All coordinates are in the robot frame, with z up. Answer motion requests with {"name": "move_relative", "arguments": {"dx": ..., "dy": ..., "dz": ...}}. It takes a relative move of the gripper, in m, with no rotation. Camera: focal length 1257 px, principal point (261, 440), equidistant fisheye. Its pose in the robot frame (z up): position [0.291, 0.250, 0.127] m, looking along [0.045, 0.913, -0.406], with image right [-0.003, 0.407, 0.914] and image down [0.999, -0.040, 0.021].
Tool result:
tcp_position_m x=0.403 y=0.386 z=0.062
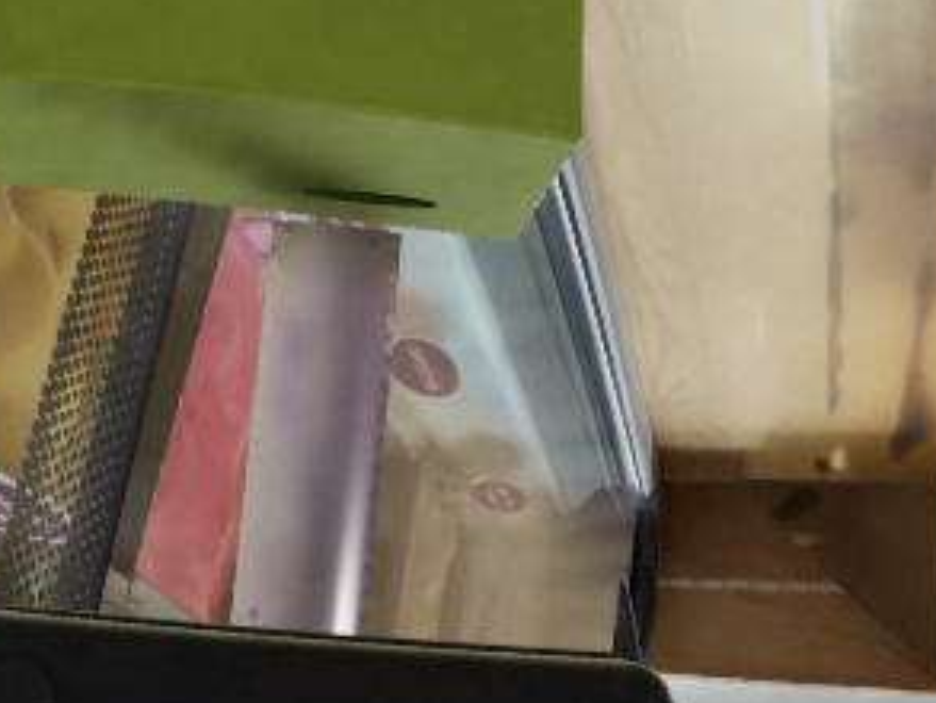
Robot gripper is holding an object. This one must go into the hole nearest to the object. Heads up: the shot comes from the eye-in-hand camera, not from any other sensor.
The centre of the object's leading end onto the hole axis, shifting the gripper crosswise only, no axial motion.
{"name": "move_relative", "arguments": {"dx": 0.000, "dy": -0.002, "dz": 0.005}}
